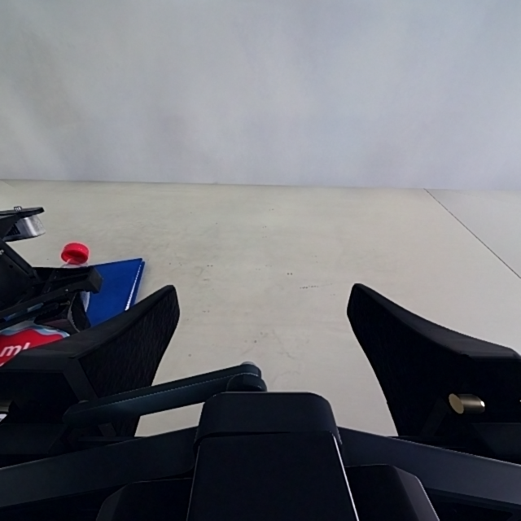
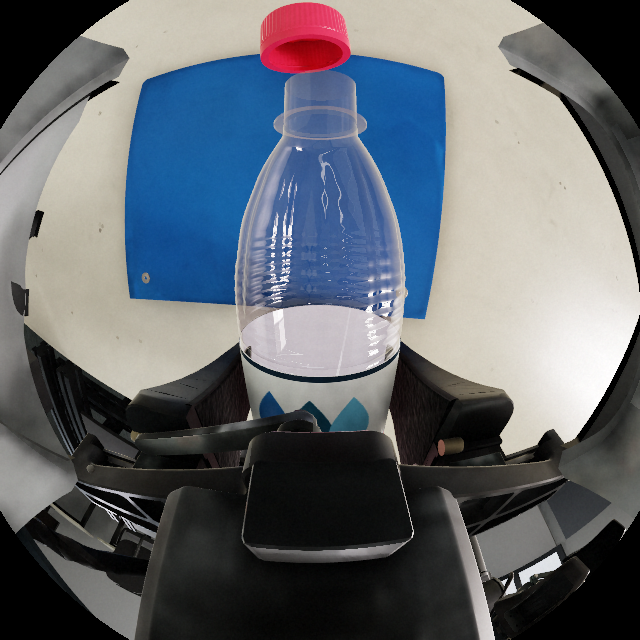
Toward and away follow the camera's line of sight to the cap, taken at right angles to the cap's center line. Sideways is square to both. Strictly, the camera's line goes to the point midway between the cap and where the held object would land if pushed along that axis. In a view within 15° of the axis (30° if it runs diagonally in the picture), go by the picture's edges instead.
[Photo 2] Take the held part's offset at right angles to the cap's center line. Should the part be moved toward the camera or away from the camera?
toward the camera
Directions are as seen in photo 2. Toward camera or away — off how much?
3.5 mm away from the camera.
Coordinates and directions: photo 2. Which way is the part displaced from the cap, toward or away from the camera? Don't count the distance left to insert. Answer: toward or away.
away
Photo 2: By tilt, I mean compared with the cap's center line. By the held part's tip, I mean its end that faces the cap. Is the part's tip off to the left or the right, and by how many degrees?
The right, 4°
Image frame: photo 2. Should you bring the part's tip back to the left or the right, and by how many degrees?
The left, 4°
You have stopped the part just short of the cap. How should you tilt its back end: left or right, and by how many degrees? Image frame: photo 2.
Right, 4°
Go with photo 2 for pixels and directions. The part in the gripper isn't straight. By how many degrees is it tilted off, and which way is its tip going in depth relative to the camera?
6°, tip away from the camera
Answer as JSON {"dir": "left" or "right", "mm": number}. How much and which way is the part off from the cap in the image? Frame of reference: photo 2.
{"dir": "right", "mm": 4.2}
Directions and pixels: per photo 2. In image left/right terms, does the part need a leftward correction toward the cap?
Yes
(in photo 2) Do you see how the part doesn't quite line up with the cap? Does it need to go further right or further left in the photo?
It needs to go further left.
